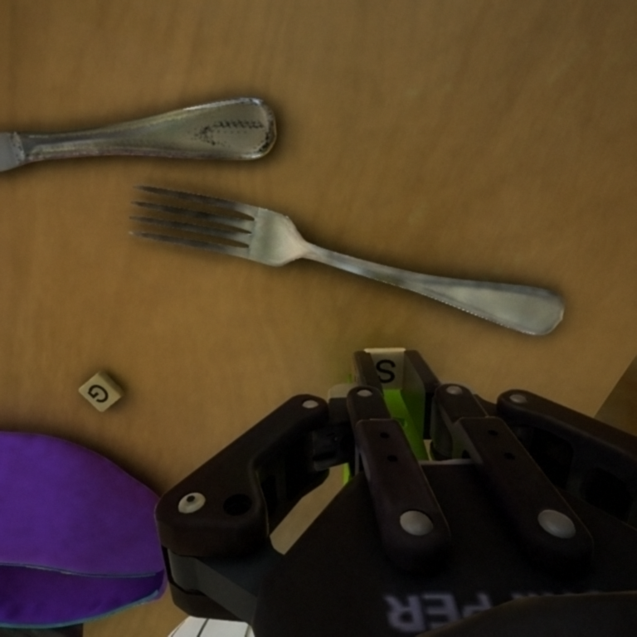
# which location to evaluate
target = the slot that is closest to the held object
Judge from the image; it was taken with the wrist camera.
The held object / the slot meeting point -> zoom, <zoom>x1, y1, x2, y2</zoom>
<zoom>310, 320, 420, 430</zoom>
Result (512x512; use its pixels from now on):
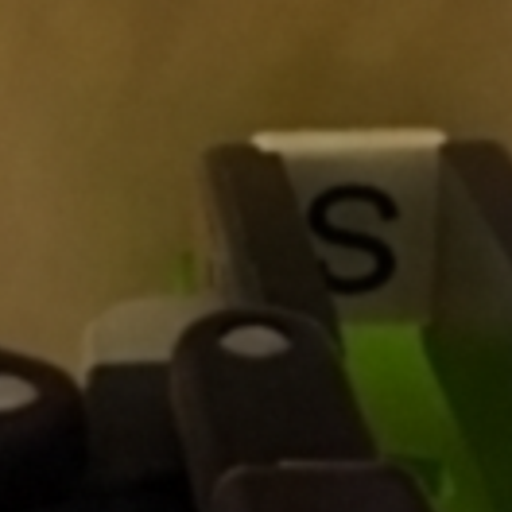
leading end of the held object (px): (343, 318)
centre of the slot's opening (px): (342, 468)
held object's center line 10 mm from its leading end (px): (348, 223)
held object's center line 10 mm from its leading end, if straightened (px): (356, 224)
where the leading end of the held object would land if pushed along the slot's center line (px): (327, 430)
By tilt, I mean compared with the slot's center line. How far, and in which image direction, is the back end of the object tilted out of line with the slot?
5° to the left
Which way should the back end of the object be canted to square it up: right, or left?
It should be canted right.
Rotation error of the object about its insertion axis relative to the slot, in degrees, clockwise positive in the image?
-6
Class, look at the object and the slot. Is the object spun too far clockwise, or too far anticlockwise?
anticlockwise
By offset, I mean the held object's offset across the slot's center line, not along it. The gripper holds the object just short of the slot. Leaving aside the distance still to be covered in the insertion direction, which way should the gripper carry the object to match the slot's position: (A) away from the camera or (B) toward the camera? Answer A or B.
B
